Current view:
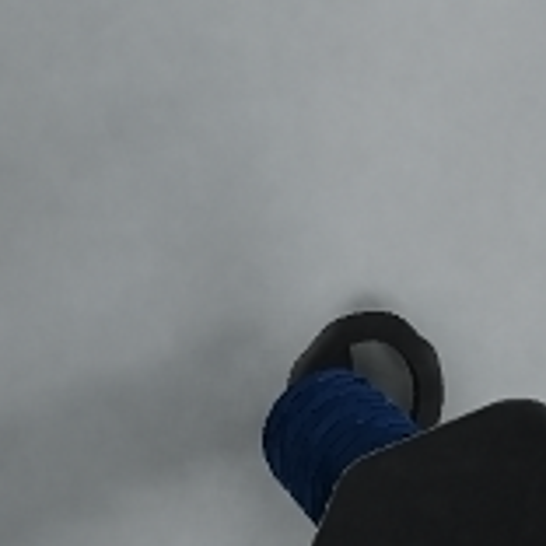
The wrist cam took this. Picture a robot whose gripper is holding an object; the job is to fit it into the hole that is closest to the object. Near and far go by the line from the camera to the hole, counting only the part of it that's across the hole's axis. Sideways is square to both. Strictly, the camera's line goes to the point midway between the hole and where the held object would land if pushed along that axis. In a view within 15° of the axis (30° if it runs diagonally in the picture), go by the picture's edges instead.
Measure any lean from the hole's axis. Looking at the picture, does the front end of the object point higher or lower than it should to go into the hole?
higher
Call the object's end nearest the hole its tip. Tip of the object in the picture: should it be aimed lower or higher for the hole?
lower
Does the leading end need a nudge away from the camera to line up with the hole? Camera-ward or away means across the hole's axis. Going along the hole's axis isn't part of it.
Yes
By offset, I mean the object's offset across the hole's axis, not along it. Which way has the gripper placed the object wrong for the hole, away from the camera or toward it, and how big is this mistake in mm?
Toward the camera, 7 mm.
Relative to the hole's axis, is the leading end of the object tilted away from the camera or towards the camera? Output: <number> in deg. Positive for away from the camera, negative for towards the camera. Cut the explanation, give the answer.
2
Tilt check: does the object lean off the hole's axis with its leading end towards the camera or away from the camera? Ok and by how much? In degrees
Away, 2°
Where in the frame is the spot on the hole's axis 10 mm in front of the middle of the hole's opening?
(441, 439)
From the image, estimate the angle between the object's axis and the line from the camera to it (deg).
30°
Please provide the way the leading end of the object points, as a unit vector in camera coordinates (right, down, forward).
[-0.46, -0.18, 0.87]
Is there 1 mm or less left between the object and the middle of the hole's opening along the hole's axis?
No
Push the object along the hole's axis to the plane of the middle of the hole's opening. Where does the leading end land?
(266, 399)
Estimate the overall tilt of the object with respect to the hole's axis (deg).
8°
